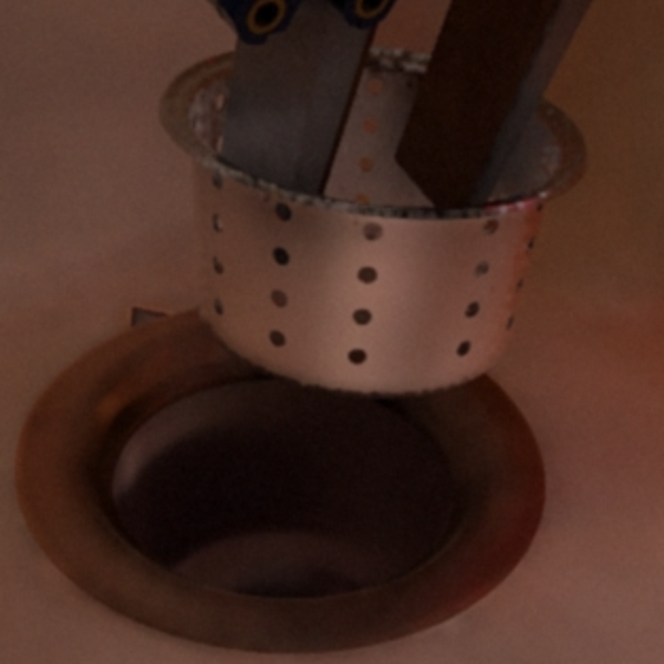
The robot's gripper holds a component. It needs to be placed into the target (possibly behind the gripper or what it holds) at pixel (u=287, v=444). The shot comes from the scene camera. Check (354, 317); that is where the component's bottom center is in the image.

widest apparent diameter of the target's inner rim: 421 px
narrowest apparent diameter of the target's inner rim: 271 px
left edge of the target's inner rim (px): (74, 428)
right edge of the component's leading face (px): (507, 332)
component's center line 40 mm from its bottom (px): (376, 128)
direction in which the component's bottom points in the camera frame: [-0.12, 0.79, 0.60]
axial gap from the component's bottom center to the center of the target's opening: 31.1 mm
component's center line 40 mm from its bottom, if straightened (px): (371, 135)
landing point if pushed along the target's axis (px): (343, 434)
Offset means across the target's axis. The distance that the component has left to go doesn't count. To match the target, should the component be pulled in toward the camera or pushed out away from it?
Pulled in
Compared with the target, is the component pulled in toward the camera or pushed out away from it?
Pushed out
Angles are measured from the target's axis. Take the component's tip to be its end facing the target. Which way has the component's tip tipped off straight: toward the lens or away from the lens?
Toward the lens, by 4.7°.
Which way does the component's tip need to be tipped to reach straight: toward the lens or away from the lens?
Away from the lens, by 4.7°.
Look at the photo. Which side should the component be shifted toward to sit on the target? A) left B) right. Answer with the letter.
A
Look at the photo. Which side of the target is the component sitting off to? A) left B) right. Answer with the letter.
B
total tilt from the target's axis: 4.8°
